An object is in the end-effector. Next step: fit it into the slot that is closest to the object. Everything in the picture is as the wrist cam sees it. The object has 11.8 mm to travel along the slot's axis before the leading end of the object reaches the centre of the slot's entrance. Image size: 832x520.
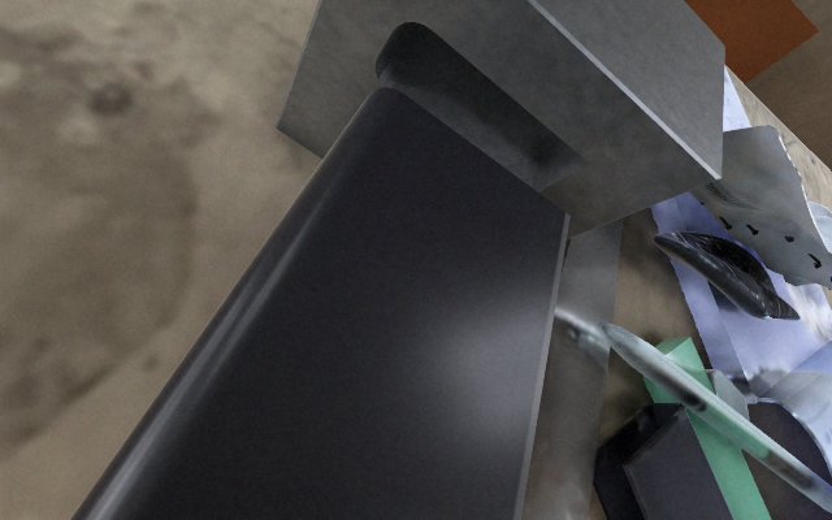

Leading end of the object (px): (456, 175)
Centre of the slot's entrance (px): (477, 119)
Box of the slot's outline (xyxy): [366, 8, 589, 198]
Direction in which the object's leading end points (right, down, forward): [0.32, -0.77, 0.56]
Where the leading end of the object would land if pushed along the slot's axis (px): (474, 133)

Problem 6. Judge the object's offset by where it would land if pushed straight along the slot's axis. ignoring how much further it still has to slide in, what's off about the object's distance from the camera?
it's too far

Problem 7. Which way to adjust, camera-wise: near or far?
Near.

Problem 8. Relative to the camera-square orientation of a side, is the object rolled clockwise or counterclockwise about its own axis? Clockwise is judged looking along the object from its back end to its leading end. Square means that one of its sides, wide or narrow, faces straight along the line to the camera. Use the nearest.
Clockwise

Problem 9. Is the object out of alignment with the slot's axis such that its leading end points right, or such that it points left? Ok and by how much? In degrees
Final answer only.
1° left

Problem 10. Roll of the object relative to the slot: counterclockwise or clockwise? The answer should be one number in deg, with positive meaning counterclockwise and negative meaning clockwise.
+3

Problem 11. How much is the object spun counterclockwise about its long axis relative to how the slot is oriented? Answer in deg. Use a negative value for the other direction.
+3

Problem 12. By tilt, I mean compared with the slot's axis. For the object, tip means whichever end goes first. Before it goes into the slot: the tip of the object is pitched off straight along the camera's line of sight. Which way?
Away from the lens

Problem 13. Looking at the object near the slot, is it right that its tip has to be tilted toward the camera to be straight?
Yes
